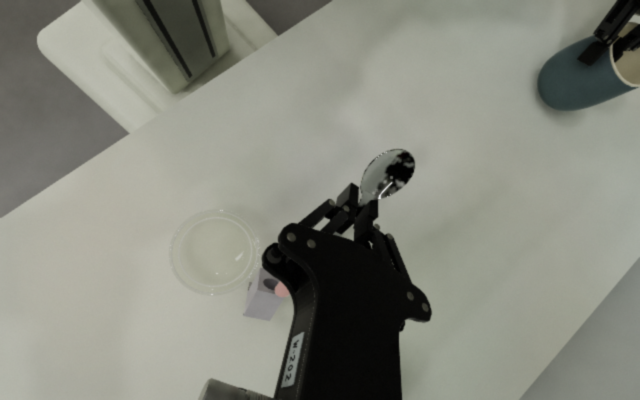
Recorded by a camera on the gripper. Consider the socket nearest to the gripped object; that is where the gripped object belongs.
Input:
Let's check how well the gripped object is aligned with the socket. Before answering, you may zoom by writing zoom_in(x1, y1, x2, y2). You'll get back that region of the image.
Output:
zoom_in(230, 240, 330, 340)
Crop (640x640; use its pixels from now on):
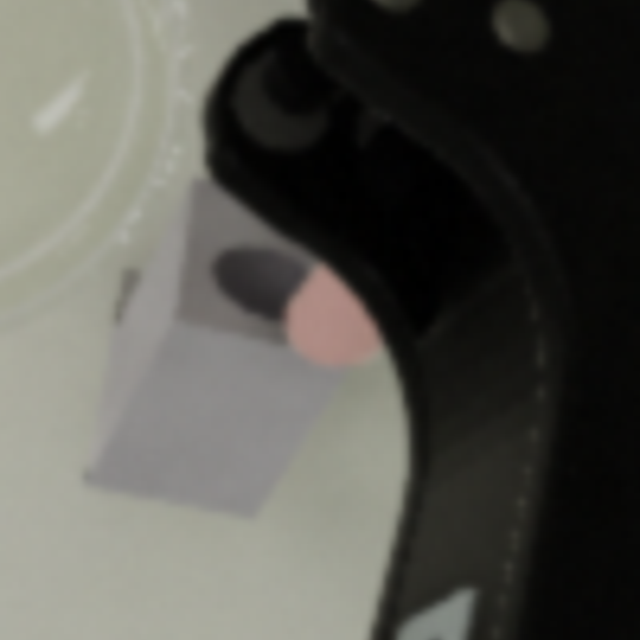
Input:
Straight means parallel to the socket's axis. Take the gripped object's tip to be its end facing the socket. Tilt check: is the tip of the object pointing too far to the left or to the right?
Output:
left
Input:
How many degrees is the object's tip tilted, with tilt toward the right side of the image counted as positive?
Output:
-8°
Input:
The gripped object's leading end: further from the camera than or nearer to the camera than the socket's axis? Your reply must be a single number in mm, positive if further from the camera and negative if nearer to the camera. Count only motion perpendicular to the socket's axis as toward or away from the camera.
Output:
-7
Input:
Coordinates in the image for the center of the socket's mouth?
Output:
(268, 283)
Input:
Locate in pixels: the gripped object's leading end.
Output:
(315, 347)
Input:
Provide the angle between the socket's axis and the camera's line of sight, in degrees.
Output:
41
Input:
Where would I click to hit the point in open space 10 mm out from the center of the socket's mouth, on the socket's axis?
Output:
(293, 240)
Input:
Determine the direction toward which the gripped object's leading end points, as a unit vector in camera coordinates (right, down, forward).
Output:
[-0.53, 0.67, 0.52]
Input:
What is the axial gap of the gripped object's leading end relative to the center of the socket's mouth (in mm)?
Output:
2
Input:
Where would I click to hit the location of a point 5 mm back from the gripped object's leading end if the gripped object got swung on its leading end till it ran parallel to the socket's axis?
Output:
(328, 325)
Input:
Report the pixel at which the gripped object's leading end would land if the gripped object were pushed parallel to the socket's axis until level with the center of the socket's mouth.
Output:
(310, 354)
